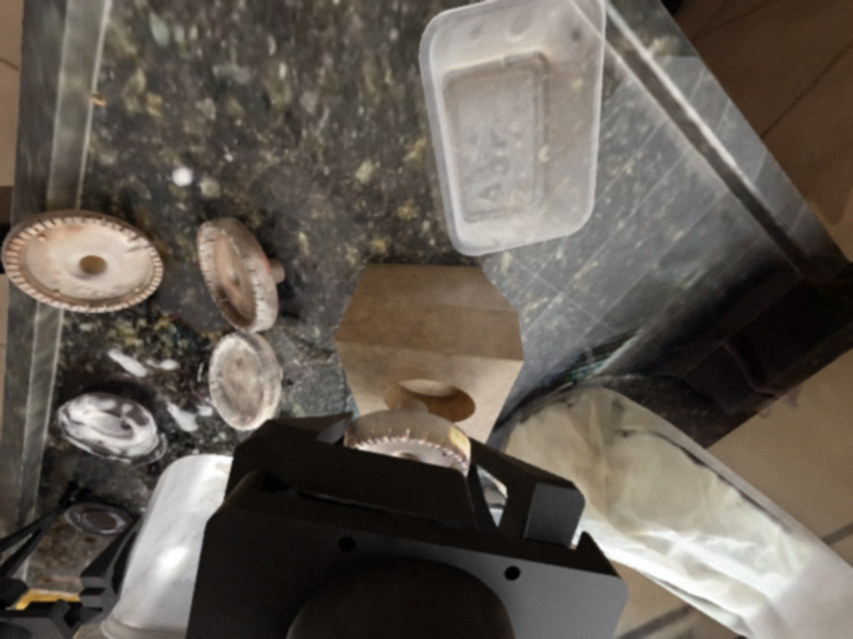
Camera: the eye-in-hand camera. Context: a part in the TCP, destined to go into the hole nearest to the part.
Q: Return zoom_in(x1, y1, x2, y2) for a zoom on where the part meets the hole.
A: zoom_in(300, 310, 500, 510)
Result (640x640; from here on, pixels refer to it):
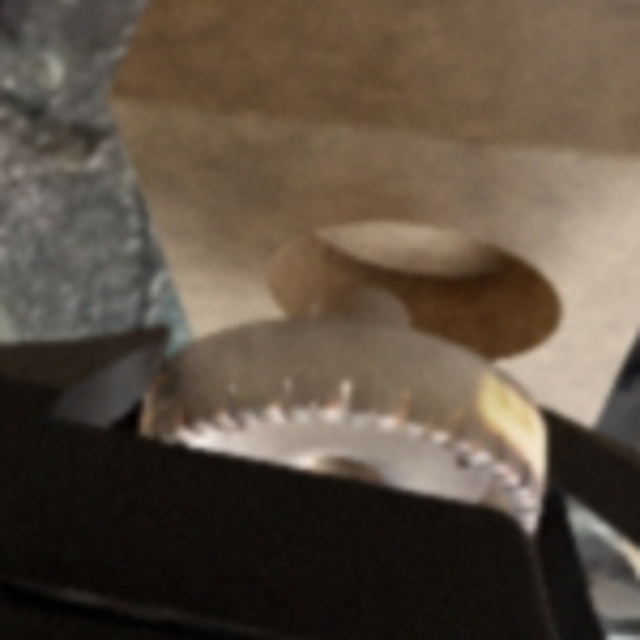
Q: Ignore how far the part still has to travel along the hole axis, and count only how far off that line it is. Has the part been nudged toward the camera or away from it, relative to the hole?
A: Toward it
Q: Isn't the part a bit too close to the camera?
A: Yes
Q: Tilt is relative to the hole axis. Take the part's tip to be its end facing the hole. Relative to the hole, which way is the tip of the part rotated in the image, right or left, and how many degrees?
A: Left, 3 degrees
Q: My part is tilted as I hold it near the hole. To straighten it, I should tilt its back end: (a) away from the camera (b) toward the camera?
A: a
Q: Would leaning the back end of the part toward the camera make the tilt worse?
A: Yes
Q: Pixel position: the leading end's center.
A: [360, 312]
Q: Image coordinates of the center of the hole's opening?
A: [412, 302]
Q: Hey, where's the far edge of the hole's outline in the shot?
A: [400, 361]
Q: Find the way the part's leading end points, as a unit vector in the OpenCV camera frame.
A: [0.07, -0.63, 0.77]
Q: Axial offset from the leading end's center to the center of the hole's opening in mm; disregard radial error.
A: 5.9 mm
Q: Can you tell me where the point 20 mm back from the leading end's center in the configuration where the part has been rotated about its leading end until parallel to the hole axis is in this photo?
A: [342, 415]
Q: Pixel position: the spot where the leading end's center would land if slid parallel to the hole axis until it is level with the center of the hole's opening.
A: [364, 284]
